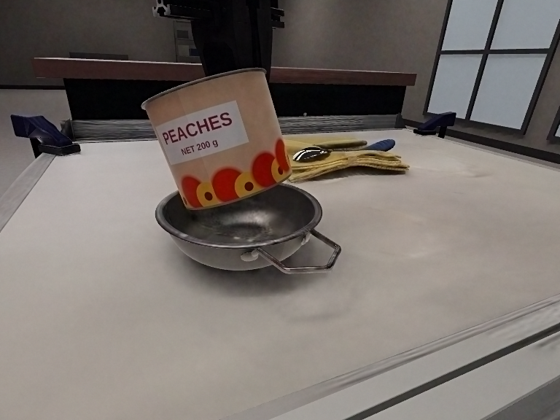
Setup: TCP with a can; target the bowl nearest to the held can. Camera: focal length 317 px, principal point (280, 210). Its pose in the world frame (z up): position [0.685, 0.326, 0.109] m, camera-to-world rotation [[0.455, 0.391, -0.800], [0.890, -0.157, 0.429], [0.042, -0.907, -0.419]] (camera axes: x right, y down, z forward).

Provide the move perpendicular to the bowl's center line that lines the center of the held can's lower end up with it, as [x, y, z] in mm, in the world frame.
[-6.2, 3.3, 0.0]
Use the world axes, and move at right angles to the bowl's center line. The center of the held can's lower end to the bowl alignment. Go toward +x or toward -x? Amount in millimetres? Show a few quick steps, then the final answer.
Move to the right ≈ 0.9 mm, along [0.35, 0.94, 0.00]
Move away from the viewer ≈ 7.0 mm, along [-0.94, 0.35, 0.00]
x: 0.9 × 0.35 + 7.0 × -0.94 = -6.3 mm
Answer: -x, 6.3 mm
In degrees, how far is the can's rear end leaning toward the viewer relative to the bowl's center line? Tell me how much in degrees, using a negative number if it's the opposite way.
-10
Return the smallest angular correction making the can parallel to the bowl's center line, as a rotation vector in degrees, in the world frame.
[-14, 15, 0]
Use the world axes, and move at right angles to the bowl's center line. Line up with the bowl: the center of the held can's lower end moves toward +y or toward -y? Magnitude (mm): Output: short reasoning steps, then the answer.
Move to the right ≈ 0.9 mm, along [0.35, 0.94, 0.00]
Move away from the viewer ≈ 7.0 mm, along [-0.94, 0.35, 0.00]
y: 0.9 × 0.94 + 7.0 × 0.35 = 3.3 mm
Answer: +y, 3.3 mm
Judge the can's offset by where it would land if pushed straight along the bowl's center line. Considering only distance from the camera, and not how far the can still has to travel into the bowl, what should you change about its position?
Move it farther from the camera
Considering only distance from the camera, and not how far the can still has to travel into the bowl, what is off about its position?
It is too close to the camera
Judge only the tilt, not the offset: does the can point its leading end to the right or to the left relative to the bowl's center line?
right
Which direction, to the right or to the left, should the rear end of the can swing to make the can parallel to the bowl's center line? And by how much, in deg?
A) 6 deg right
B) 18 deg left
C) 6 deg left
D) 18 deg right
D
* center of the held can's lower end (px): (239, 187)
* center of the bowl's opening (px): (241, 204)
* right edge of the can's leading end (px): (292, 171)
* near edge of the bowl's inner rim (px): (242, 242)
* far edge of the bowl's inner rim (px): (241, 179)
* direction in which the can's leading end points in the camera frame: [0.29, 0.92, 0.28]
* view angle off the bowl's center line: 66 deg
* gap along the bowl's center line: 13.3 mm
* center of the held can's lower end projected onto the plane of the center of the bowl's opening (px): (240, 209)
